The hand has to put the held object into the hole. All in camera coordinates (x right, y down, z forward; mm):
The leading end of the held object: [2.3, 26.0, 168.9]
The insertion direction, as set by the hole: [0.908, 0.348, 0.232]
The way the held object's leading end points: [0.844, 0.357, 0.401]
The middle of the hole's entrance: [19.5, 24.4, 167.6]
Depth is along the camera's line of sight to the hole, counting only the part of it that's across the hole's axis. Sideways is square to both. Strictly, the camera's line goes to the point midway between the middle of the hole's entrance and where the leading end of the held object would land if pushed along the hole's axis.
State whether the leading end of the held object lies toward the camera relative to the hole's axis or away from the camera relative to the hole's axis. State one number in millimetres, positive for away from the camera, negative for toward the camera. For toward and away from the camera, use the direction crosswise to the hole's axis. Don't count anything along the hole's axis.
5.8

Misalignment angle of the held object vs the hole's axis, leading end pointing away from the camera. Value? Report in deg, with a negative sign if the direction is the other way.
10

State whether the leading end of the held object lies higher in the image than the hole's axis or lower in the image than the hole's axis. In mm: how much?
7.1 mm lower
